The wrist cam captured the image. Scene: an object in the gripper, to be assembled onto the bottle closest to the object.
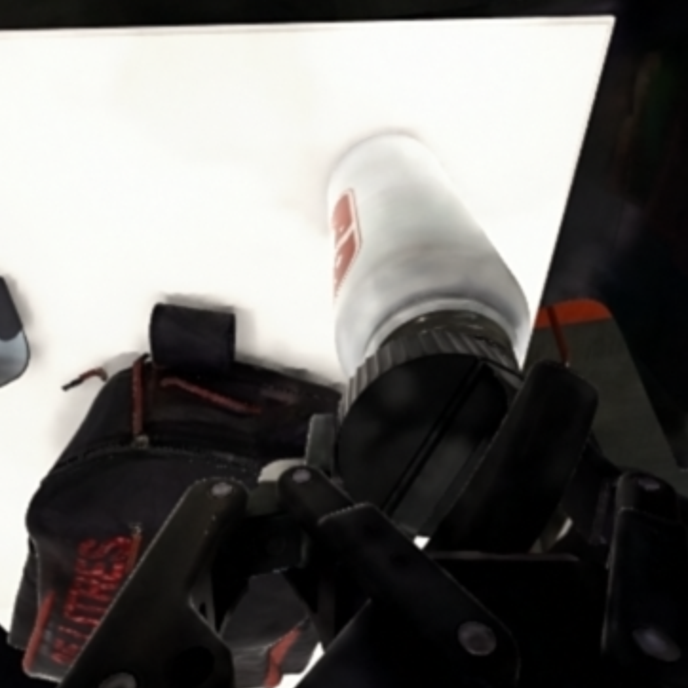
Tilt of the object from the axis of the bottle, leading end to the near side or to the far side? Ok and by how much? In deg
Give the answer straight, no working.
Far side, 17 degrees
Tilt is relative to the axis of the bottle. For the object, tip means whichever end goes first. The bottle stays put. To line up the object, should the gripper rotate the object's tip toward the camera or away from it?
Rotate the tip 17° toward the camera.
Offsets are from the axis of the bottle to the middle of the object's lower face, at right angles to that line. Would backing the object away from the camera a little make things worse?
No
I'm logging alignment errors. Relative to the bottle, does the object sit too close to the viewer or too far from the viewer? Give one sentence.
It sits too close to the viewer.
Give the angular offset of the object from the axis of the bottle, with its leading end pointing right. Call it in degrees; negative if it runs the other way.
-3
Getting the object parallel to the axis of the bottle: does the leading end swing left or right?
Right
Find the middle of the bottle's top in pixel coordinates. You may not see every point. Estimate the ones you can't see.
(448, 391)
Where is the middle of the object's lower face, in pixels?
(431, 418)
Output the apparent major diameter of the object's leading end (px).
189 px
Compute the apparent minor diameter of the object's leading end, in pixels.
164 px
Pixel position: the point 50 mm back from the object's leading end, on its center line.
(464, 510)
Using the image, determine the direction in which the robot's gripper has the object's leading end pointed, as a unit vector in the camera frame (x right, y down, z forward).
[0.00, -0.34, 0.94]
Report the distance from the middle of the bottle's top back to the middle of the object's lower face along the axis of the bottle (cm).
1.93 cm
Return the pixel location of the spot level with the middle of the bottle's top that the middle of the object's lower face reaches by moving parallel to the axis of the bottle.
(422, 382)
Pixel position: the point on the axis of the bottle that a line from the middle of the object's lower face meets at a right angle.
(460, 427)
